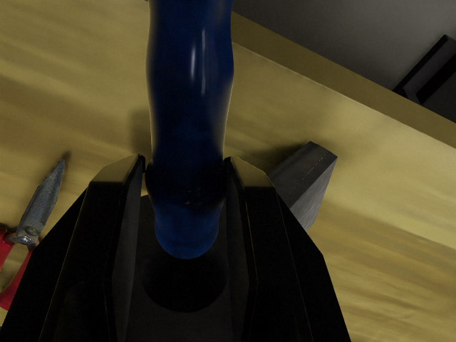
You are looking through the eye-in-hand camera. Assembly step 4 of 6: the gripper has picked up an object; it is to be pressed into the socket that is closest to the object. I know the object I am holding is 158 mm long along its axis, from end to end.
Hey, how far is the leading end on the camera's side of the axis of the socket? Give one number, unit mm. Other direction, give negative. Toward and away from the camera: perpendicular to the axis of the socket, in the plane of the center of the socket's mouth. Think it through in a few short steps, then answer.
Leading end at (186, 240), socket at (184, 272)
Gap along the axis ≈ 12.6 mm
Pushed straight in, it lands at (186, 262)
Its miss has a component of 9.0 px farther from the camera
Scale that way ≈ 2.69 px/mm
Offset = 9.0 / 2.69 = 3.3 mm
Answer: -3.3

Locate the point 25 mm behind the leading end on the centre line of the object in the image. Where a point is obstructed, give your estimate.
(187, 183)

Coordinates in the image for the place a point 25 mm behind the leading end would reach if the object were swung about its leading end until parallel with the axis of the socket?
(187, 184)

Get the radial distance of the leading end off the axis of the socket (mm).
3.4
